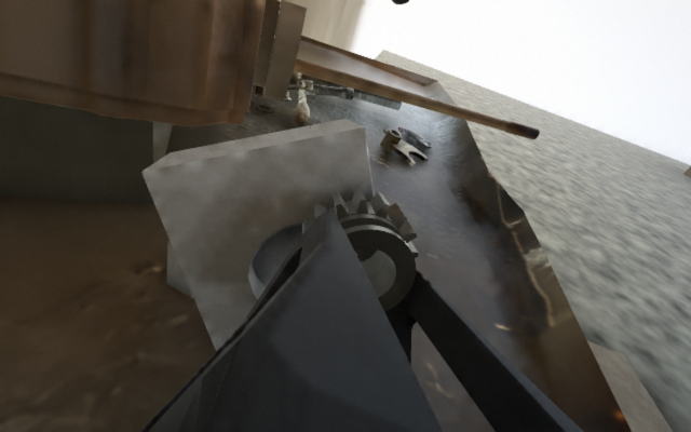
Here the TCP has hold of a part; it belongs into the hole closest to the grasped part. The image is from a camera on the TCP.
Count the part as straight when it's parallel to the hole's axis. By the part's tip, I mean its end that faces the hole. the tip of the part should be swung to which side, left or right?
left
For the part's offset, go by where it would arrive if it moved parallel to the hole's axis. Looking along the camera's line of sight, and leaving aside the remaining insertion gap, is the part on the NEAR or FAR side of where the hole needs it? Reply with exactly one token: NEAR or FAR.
NEAR
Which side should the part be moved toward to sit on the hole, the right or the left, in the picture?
left
